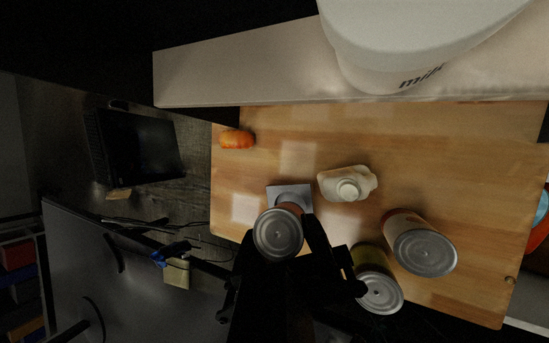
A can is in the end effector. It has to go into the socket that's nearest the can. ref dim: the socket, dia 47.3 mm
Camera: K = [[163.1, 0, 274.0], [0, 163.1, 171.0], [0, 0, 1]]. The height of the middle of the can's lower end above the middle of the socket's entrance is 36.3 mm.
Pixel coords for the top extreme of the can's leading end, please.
(288,201)

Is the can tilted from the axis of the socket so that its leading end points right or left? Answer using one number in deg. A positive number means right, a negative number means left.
-9

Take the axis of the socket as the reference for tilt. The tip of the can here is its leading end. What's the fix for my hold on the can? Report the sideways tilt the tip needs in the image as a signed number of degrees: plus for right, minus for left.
9°

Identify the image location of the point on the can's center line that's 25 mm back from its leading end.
(284,224)

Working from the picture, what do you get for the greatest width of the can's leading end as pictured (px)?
38

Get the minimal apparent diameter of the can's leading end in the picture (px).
36

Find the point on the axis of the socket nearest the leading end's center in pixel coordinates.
(281,217)

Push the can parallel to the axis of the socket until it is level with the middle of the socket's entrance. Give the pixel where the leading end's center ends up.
(296,210)

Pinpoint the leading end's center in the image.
(288,219)

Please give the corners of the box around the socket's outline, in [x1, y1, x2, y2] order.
[274, 191, 306, 224]

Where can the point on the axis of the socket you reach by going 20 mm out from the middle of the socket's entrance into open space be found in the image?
(285,212)

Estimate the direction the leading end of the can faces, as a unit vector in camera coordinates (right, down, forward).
[0.23, 0.09, 0.97]

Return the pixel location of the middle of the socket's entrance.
(289,207)

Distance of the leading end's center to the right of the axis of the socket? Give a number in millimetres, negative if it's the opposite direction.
+9.1

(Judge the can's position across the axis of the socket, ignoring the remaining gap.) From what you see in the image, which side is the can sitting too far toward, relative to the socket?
The right

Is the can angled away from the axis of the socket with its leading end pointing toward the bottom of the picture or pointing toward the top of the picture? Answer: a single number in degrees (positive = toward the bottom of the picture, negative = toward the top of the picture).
+11

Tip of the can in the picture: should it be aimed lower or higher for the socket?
higher
